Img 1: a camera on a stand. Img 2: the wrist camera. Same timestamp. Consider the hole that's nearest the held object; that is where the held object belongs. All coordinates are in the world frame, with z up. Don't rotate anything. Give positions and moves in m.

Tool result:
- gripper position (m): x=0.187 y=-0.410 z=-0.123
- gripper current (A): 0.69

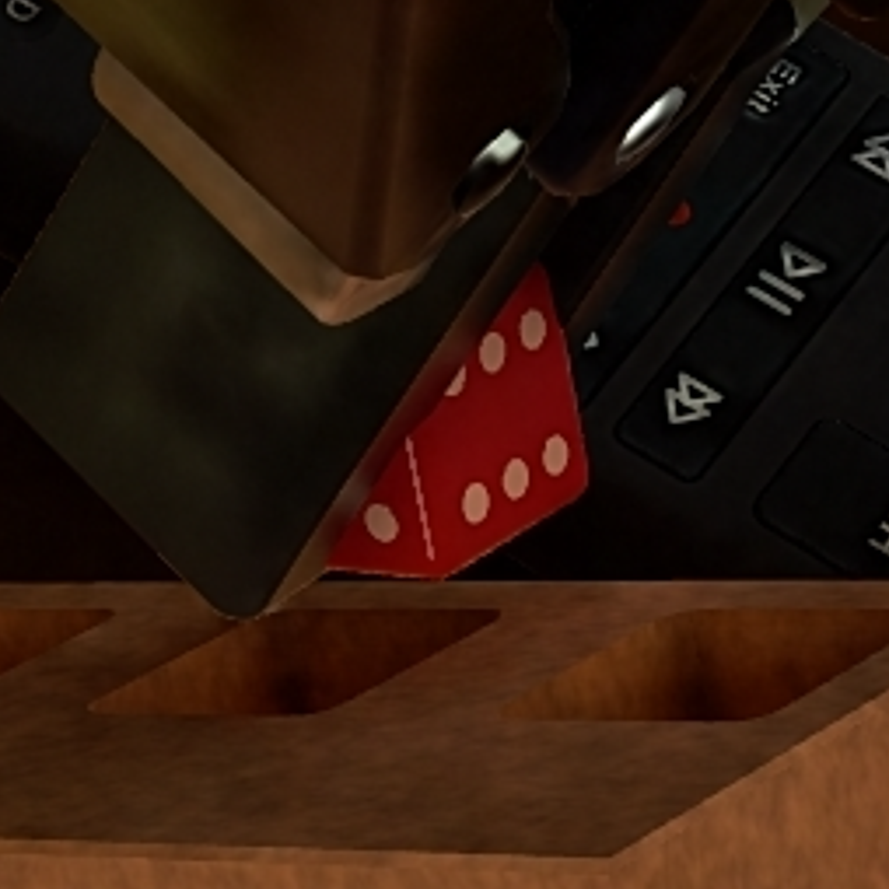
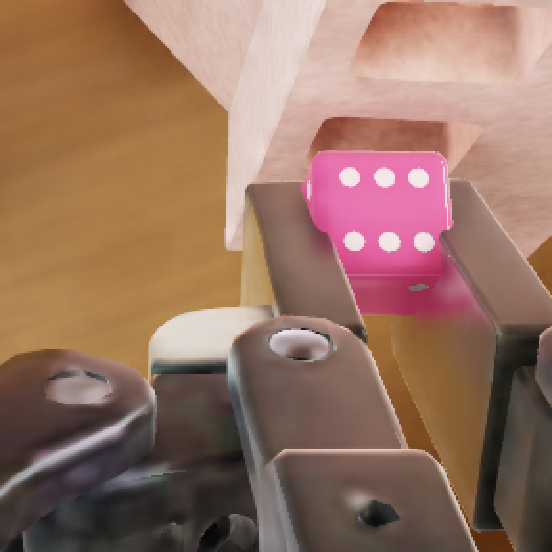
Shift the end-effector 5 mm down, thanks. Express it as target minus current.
x=0.000 y=0.000 z=-0.005
